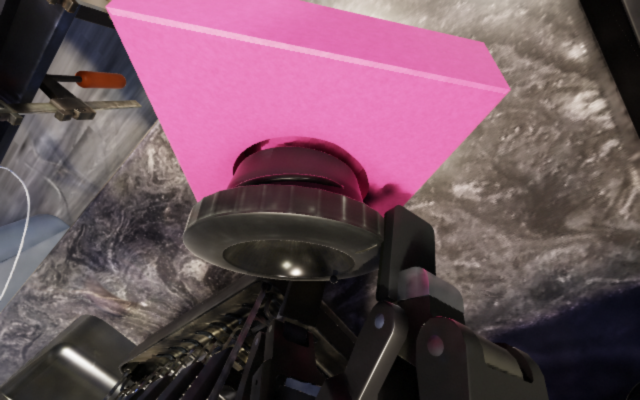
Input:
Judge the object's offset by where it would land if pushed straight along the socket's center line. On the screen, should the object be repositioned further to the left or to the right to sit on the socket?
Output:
It should be repositioned further to the right.

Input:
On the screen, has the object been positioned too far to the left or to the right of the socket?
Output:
It has been positioned too far to the left.

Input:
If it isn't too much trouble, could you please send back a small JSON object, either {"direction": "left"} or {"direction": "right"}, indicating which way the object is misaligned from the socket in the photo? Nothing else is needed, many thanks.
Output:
{"direction": "left"}

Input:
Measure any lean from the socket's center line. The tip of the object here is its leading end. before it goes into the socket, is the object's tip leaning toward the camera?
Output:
yes

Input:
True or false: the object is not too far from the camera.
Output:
True

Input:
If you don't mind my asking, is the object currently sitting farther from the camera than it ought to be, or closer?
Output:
closer

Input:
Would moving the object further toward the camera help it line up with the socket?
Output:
No
